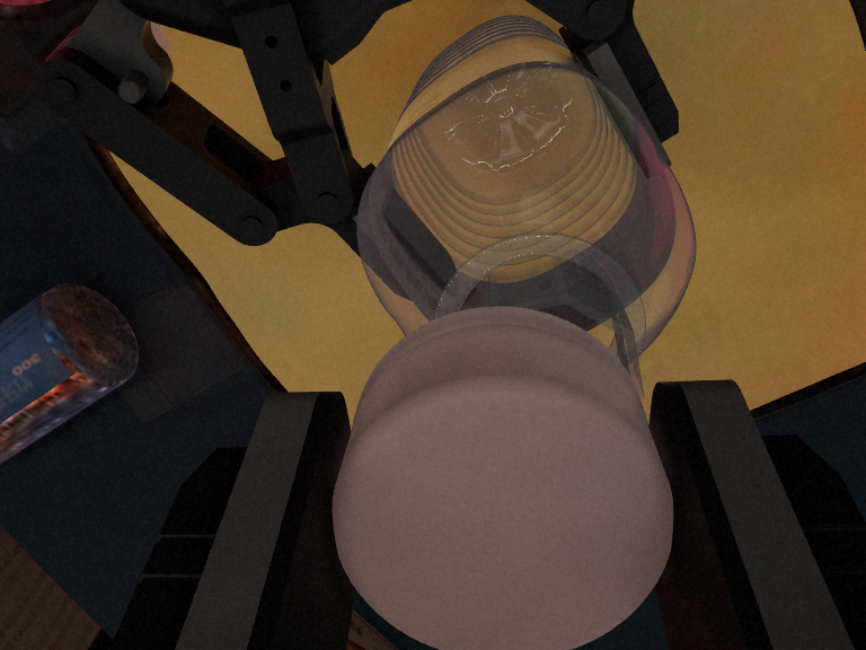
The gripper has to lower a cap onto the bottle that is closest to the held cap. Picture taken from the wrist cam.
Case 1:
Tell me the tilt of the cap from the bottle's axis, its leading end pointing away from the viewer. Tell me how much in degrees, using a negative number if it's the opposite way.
2
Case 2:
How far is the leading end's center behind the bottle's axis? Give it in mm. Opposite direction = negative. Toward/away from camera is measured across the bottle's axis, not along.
-4
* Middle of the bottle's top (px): (546, 384)
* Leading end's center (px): (498, 439)
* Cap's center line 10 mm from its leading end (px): (499, 492)
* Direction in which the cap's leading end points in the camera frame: [0.06, -0.39, 0.92]
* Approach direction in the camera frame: [0.06, -0.42, 0.91]
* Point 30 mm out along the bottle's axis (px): (568, 532)
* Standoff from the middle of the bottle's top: 19 mm
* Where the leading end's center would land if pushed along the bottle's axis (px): (496, 361)
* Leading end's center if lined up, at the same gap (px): (558, 464)
